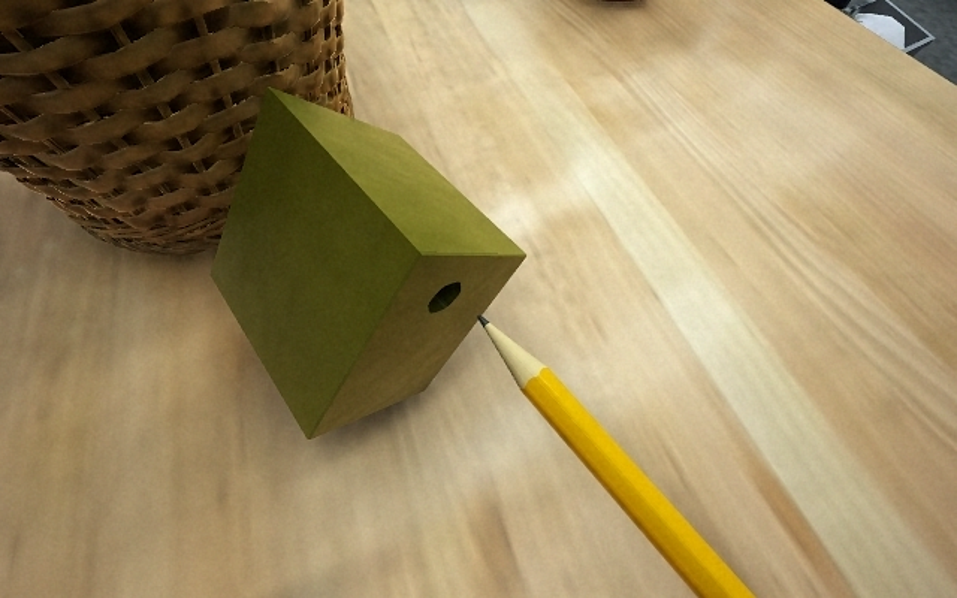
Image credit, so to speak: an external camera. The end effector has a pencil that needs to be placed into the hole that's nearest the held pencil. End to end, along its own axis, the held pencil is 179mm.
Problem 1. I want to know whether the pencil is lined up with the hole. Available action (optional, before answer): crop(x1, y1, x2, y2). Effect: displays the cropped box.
crop(390, 240, 570, 420)
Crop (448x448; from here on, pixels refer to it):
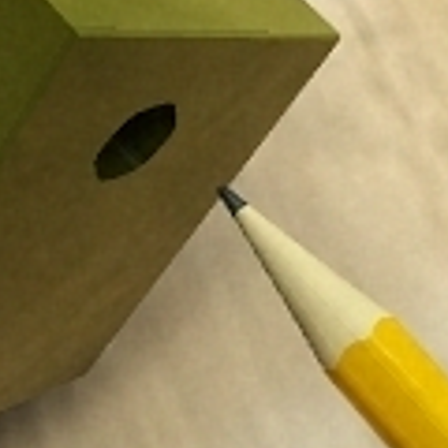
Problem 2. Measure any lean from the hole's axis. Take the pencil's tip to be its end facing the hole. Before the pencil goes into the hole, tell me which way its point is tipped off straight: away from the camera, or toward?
Toward
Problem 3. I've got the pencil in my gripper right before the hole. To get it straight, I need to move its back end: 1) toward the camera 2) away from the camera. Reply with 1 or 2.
1
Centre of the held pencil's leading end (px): [218, 185]
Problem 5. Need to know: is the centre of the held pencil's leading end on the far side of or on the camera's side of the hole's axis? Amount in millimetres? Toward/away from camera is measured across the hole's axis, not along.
4.9 mm to the far side
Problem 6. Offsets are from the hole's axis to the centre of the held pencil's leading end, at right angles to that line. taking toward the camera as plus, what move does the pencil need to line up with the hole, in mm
+4.9 mm
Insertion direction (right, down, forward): [-0.64, -0.68, 0.35]
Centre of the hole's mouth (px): [136, 142]
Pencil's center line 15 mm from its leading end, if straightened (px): [334, 311]
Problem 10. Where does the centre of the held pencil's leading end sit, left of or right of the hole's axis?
Right
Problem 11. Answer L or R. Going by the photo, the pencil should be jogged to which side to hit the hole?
L
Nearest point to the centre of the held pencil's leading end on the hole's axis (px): [182, 193]
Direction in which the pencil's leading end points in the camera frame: [-0.64, -0.71, 0.30]
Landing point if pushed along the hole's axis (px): [174, 138]
